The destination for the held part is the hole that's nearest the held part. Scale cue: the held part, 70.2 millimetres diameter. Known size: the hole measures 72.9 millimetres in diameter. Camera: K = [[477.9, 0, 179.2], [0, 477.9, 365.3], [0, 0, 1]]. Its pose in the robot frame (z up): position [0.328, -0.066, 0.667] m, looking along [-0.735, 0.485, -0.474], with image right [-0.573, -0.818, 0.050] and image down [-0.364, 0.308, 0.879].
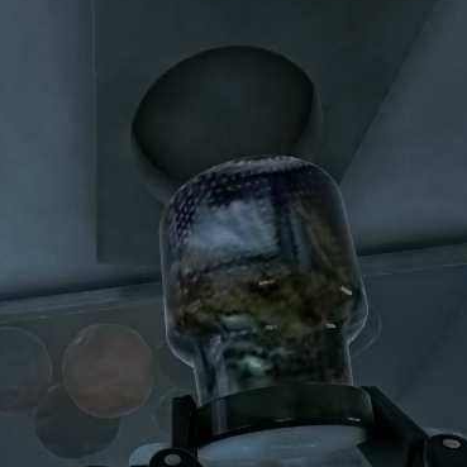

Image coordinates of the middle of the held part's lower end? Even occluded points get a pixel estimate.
(247, 218)
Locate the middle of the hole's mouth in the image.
(225, 146)
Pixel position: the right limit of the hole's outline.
(323, 124)
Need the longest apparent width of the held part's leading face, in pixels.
176 px
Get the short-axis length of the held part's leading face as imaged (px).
109 px
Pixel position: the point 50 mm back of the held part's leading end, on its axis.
(265, 333)
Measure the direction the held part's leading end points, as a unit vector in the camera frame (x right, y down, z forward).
[-0.07, -0.93, 0.36]
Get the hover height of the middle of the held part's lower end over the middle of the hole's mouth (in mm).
21.2 mm
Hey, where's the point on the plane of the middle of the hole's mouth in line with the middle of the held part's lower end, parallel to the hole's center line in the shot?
(241, 180)
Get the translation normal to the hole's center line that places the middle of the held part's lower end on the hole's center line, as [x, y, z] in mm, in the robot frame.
[18.1, -2.7, 0.0]
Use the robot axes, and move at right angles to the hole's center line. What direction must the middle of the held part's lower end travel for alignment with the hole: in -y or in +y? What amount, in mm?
-y, 2.7 mm
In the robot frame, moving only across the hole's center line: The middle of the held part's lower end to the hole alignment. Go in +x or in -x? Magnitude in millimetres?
+x, 18.1 mm
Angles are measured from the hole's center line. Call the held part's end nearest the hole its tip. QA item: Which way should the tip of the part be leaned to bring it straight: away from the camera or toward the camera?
The tip should be leaned 7° away from the camera.
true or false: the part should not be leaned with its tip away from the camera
false
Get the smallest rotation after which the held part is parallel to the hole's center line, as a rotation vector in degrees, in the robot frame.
[3, 7, 0]
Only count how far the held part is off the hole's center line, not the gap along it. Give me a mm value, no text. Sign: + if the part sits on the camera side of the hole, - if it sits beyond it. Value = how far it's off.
-17.7
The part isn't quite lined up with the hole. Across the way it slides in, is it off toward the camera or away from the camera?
away
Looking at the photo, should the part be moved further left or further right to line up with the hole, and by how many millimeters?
Further left, 4.3 mm
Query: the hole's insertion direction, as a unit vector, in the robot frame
[0.00, 0.00, -1.00]
